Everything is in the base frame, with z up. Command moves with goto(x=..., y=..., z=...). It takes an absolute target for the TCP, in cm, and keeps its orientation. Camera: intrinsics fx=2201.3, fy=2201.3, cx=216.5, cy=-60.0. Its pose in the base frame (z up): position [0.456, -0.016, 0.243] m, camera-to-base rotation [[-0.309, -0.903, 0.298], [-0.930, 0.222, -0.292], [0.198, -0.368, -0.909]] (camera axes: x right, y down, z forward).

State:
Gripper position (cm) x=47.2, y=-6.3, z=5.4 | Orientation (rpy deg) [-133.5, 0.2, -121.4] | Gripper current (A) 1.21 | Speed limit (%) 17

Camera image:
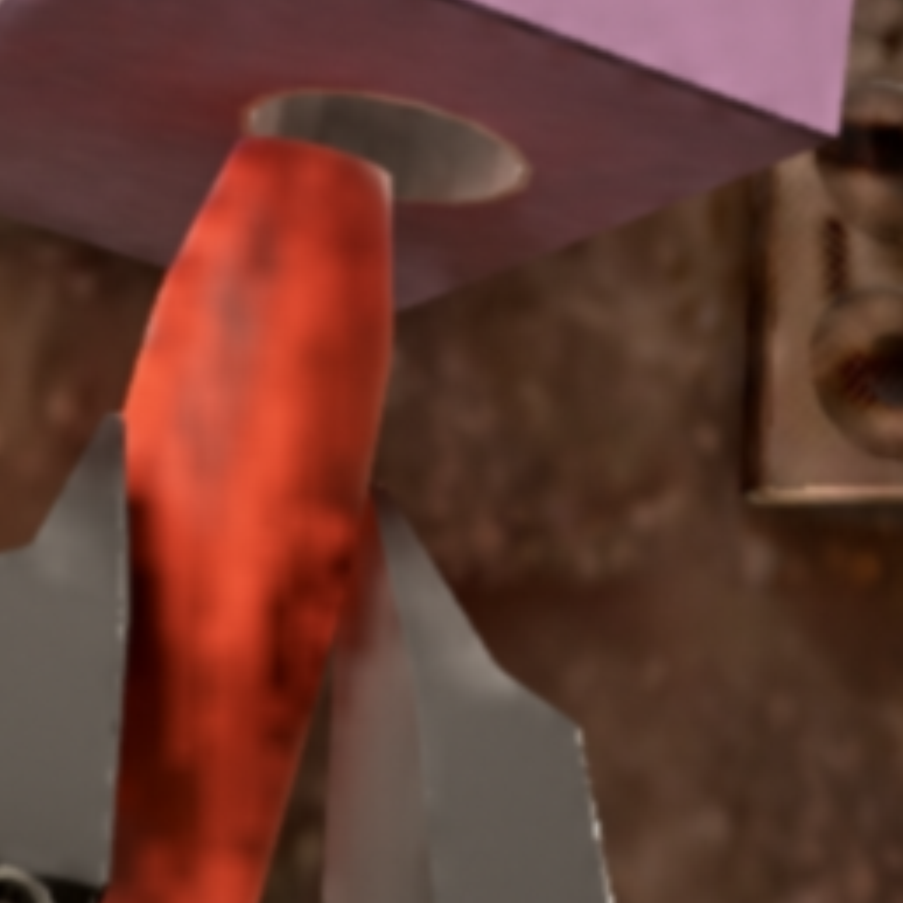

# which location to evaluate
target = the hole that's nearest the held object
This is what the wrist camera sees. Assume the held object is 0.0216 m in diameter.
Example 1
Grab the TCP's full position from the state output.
x=47.2, y=-6.3, z=5.4
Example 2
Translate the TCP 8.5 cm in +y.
goto(x=47.2, y=2.2, z=5.4)
